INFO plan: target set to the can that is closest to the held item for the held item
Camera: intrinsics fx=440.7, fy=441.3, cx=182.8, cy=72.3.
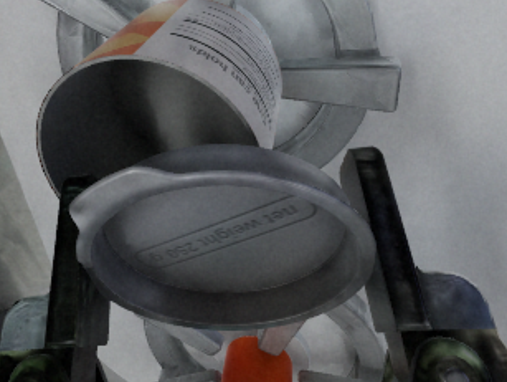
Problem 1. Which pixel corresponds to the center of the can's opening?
(144, 167)

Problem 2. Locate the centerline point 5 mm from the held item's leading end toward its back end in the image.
(222, 249)

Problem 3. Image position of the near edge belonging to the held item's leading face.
(274, 150)

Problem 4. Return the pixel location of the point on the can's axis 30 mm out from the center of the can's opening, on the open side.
(94, 252)

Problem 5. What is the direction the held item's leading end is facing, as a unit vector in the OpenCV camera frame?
[0.05, -0.62, 0.78]

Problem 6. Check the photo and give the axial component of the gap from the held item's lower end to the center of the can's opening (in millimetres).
9.9 mm

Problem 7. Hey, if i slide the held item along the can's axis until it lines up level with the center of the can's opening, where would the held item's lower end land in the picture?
(229, 202)

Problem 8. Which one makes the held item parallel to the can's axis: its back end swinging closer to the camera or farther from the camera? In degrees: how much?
closer, 10 degrees

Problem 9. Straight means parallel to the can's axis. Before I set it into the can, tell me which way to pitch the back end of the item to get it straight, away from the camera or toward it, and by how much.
Toward the camera by 10°

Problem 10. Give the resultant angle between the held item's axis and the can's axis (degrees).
19 degrees
